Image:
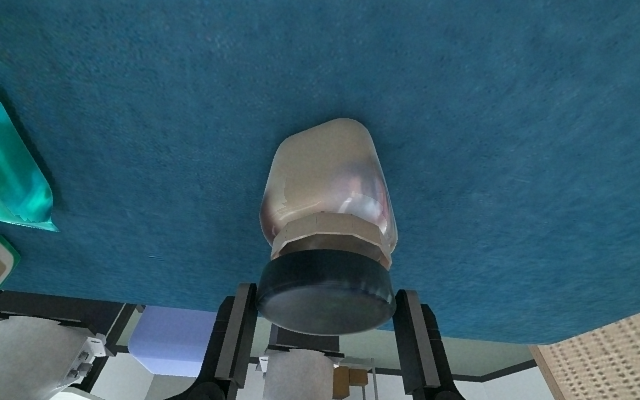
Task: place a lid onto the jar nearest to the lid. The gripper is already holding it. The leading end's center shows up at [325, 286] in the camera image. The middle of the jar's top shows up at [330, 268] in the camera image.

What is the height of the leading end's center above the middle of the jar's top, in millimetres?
7.0
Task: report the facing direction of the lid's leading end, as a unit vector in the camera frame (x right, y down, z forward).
[0.03, -0.72, 0.70]
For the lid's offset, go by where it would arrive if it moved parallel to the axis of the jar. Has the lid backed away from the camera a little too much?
Yes
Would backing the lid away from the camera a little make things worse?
Yes
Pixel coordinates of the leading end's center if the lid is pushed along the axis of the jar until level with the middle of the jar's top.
[325, 273]
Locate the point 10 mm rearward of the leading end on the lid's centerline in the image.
[325, 305]
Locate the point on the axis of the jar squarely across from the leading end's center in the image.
[330, 281]
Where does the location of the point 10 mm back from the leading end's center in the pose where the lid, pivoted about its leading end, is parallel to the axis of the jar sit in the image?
[325, 305]
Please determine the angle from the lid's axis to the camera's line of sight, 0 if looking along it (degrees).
64.5
